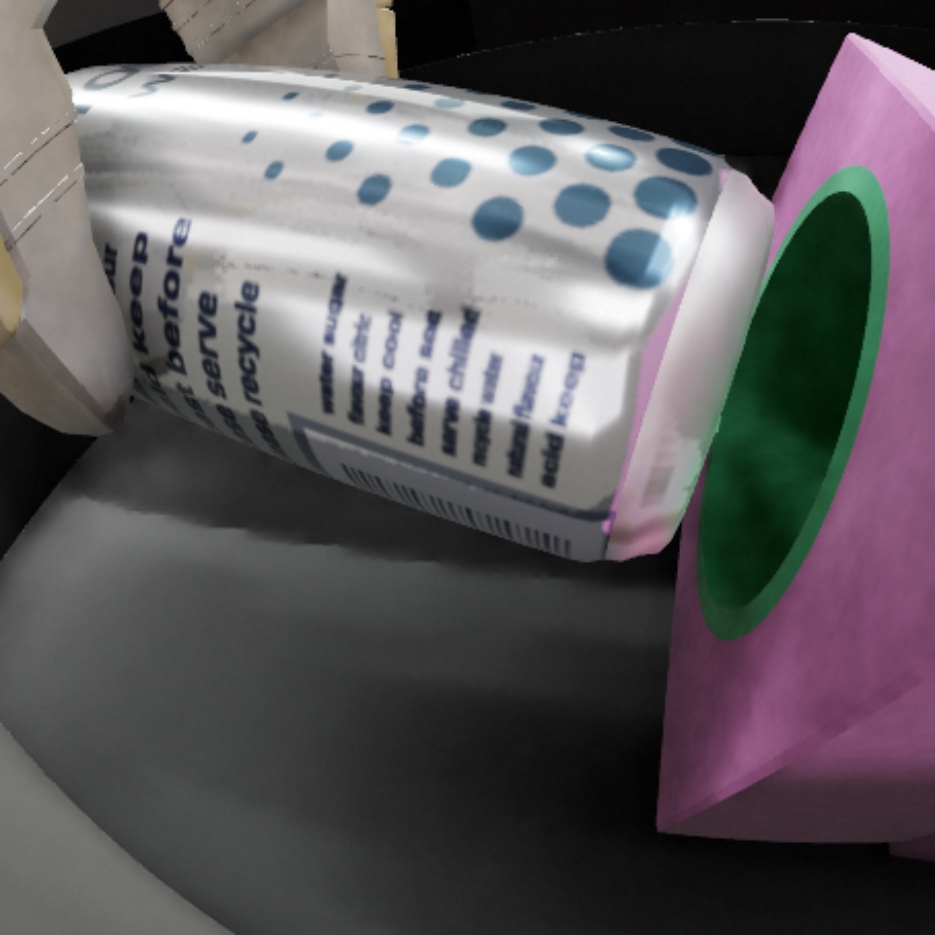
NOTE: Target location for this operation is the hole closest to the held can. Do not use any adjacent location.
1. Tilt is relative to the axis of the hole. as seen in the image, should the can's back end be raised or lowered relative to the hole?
it should be lowered.

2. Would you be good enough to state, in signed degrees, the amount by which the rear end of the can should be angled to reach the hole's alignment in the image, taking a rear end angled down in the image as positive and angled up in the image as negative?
+2°

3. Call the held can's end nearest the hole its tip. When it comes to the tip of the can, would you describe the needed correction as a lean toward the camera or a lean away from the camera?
Away

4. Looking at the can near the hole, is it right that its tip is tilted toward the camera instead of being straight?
Yes
